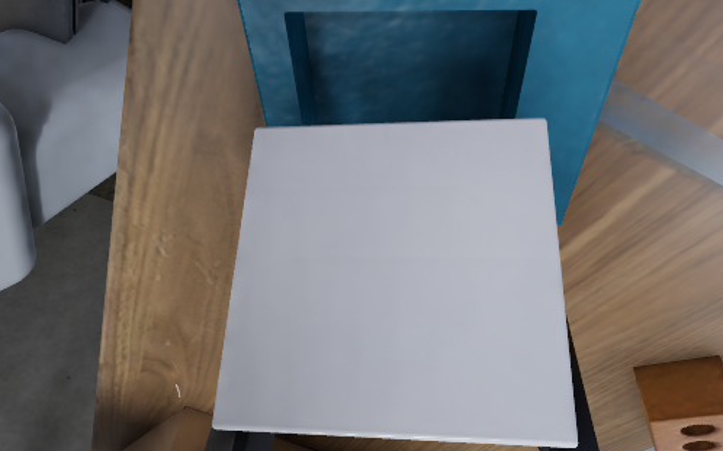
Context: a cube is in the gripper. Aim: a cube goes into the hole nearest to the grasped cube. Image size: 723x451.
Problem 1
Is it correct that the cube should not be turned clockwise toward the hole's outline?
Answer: No
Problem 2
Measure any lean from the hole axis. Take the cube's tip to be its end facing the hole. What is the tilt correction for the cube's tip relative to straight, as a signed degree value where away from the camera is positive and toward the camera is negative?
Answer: +22°
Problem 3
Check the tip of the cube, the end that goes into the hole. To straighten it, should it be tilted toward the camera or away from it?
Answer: Away from it
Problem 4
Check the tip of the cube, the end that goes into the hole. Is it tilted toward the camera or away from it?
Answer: Toward the camera
